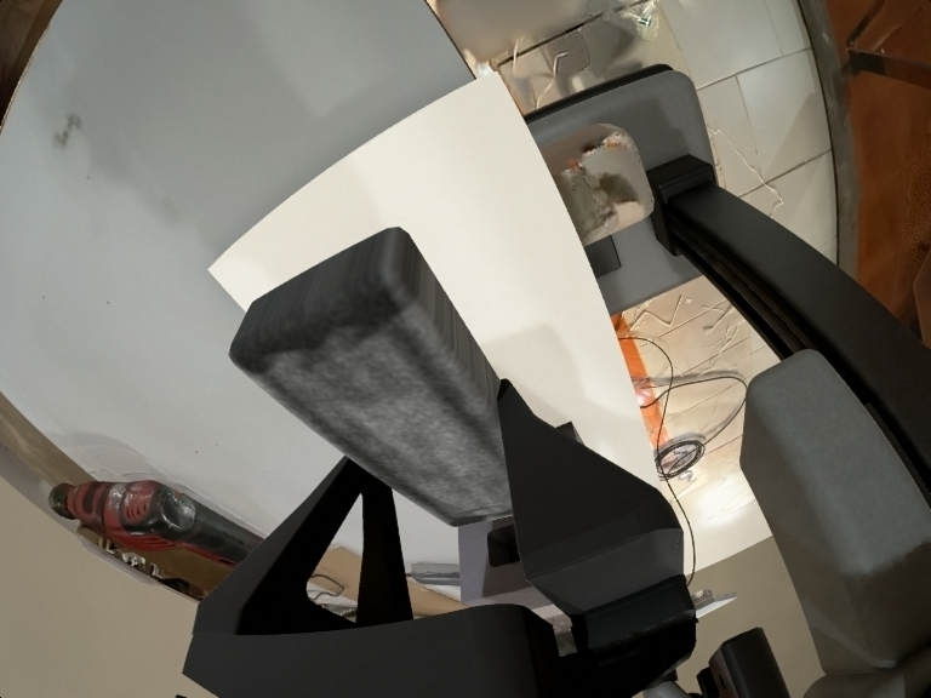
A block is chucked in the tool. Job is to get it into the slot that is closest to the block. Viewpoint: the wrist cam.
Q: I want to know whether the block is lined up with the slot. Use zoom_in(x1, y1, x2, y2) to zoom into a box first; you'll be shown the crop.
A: zoom_in(190, 210, 630, 650)
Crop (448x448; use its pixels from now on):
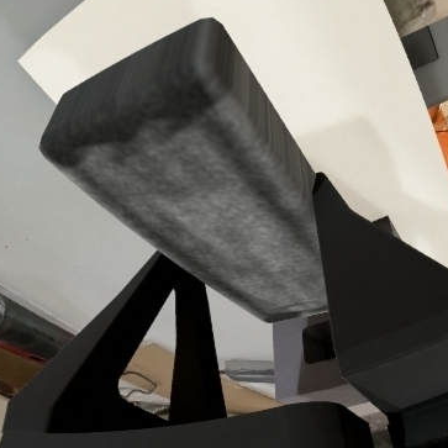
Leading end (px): x=316, y=293
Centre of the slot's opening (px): x=347, y=333
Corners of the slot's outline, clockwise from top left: x=301, y=328, x=390, y=299, x=399, y=338, x=304, y=365
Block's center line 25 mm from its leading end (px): x=292, y=269
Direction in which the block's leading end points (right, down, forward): [0.41, 0.62, 0.66]
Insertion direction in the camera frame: [0.49, 0.66, 0.56]
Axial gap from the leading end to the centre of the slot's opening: 39 mm
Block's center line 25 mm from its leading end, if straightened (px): x=287, y=264
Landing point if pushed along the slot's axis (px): x=352, y=325
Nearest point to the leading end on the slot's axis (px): x=311, y=303

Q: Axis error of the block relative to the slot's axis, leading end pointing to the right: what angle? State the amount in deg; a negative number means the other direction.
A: -5

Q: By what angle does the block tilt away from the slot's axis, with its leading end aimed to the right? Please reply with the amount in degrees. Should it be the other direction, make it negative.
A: -5

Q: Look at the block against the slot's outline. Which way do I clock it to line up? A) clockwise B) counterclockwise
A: B

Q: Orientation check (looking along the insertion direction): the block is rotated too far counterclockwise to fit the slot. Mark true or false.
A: False

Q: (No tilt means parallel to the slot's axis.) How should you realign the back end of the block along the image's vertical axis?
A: Tilt it up

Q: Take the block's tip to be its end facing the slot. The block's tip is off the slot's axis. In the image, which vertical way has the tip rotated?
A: Up

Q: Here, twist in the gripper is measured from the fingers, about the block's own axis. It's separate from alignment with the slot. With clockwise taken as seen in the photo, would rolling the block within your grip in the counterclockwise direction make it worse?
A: No

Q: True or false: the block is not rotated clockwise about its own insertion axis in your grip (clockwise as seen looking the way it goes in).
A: False

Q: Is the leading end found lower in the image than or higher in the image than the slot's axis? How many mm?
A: 4 mm higher

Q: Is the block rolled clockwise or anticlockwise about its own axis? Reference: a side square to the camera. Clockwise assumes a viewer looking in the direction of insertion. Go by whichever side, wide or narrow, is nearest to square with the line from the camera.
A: Clockwise

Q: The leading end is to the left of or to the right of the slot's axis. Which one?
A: Right

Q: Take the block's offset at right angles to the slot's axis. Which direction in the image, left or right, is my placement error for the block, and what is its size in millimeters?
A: Right, 3 mm
